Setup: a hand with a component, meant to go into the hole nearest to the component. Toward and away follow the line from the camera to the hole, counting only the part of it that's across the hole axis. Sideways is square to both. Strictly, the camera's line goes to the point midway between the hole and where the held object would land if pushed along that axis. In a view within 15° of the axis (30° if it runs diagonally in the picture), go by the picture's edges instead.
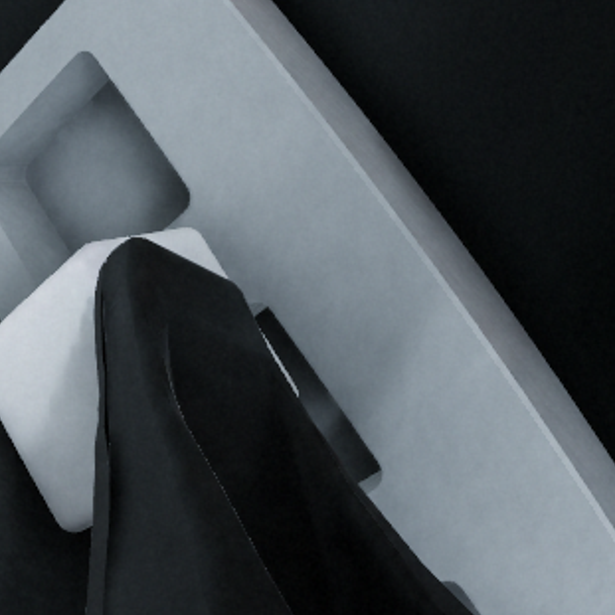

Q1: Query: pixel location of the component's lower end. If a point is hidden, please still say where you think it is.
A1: (183, 360)
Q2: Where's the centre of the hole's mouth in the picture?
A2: (241, 444)
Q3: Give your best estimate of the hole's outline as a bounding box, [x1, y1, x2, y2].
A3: [112, 294, 390, 575]
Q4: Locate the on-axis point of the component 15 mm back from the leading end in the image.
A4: (126, 381)
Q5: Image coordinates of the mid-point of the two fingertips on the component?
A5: (89, 338)
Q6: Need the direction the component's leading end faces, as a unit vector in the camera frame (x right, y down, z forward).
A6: [0.58, -0.06, 0.81]
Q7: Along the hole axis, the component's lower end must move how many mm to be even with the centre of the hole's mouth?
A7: 7.5 mm
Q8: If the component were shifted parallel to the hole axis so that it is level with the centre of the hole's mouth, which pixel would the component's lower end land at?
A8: (204, 351)
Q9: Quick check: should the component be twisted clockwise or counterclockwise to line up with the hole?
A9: counterclockwise
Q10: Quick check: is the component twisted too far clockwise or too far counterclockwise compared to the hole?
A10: clockwise
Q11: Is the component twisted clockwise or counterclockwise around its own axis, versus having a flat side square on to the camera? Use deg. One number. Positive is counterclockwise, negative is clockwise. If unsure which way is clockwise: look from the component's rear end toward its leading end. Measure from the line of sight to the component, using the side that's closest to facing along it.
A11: 12
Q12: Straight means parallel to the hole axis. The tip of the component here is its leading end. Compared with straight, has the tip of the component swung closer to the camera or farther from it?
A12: closer
